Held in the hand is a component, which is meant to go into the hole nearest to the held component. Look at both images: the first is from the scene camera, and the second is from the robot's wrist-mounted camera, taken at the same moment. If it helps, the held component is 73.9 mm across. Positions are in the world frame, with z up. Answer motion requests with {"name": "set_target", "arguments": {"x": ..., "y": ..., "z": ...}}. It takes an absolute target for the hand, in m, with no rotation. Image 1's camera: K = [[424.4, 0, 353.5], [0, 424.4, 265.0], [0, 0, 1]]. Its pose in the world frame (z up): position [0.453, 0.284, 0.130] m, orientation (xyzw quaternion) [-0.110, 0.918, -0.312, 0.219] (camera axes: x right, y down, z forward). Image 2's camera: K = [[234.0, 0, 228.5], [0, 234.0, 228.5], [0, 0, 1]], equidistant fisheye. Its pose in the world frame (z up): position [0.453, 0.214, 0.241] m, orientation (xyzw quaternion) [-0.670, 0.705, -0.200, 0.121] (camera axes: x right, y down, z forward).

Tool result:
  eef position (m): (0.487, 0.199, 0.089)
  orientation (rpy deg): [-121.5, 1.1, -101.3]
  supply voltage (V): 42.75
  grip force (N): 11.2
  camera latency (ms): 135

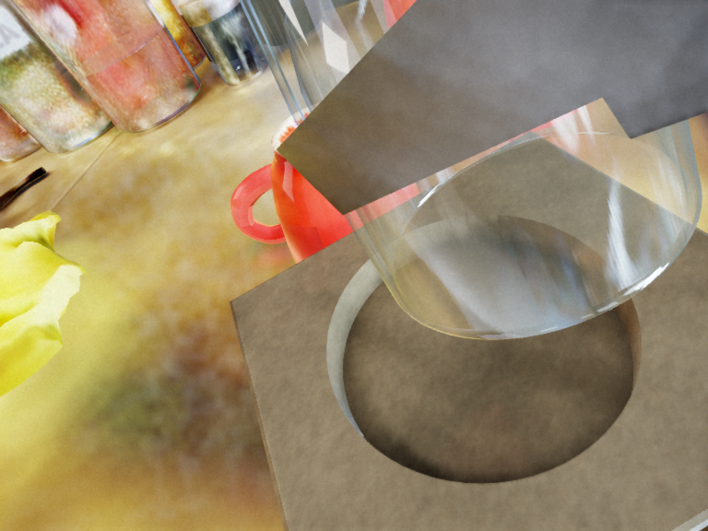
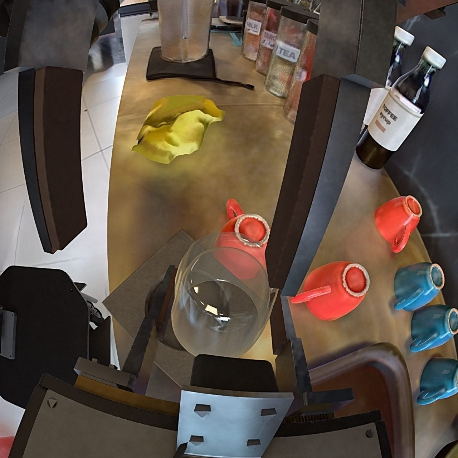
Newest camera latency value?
135 ms

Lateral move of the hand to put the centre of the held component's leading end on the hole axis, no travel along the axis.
{"name": "set_target", "arguments": {"x": 0.497, "y": 0.224, "z": 0.089}}

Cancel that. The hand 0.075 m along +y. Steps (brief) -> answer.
Now at (0.487, 0.199, 0.089)
Move by (0.000, 0.075, 0.000)
x: 0.487 + 0.000 = 0.487
y: 0.199 + 0.075 = 0.274
z: 0.089 + 0.000 = 0.089
=> {"name": "set_target", "arguments": {"x": 0.487, "y": 0.274, "z": 0.089}}
